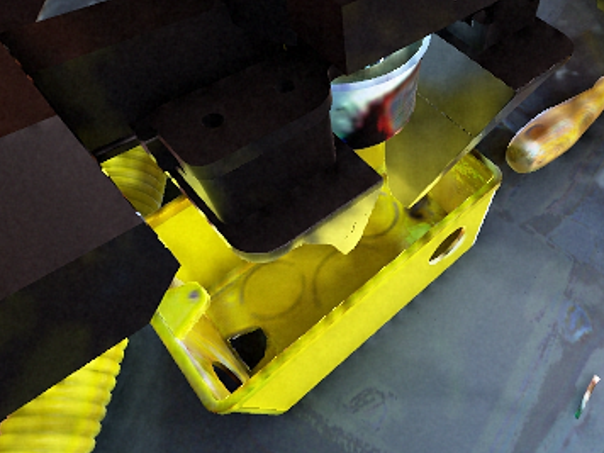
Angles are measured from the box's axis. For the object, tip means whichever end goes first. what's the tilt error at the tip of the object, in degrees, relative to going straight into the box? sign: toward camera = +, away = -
-3°
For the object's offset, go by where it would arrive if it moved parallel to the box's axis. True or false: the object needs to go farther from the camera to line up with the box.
False
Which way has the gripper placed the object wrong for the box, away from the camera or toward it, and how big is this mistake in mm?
Away from the camera, 11 mm.
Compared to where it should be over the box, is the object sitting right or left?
right
